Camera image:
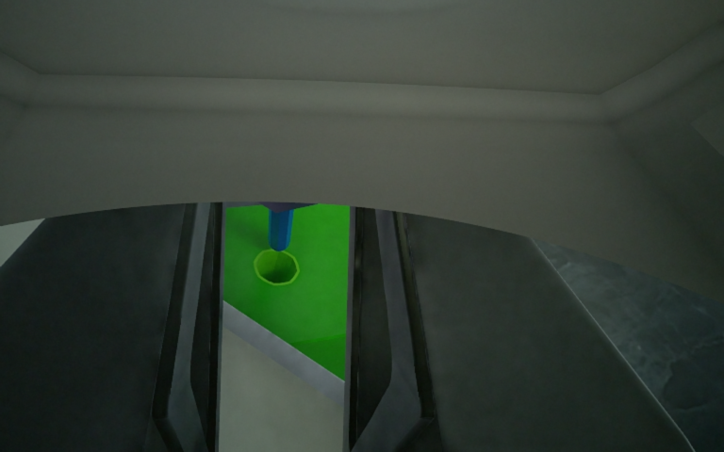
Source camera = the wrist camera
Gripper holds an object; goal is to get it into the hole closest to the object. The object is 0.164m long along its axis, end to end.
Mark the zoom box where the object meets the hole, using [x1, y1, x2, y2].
[230, 150, 420, 340]
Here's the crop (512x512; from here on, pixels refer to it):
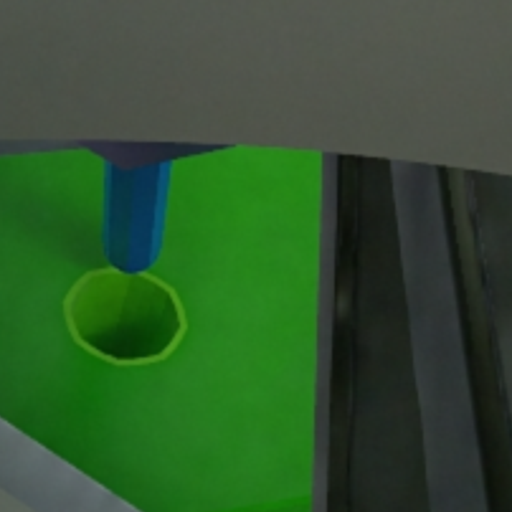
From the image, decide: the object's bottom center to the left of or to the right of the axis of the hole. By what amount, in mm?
Left, 1.0 mm
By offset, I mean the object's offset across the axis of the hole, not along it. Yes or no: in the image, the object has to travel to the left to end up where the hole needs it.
No
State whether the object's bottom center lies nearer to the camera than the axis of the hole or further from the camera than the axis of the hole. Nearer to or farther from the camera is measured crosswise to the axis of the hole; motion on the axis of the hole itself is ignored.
Further
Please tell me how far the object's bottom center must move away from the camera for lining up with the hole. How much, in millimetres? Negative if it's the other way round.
-3.7
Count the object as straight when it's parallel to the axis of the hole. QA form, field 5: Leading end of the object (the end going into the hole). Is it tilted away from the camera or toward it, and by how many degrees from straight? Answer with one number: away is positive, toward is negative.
23°
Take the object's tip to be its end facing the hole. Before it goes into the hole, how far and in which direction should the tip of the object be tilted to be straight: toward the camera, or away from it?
23° toward the camera
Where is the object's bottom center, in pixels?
(131, 253)
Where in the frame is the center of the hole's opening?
(125, 315)
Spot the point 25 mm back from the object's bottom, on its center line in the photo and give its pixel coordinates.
(138, 155)
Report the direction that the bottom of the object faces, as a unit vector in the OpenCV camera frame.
[-0.13, 0.33, 0.94]
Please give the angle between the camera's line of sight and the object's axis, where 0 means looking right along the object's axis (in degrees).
18 degrees
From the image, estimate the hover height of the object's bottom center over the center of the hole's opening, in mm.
4.0 mm
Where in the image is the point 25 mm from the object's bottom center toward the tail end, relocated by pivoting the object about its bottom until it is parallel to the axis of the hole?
(185, 60)
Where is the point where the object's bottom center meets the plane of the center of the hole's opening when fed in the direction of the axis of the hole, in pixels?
(123, 281)
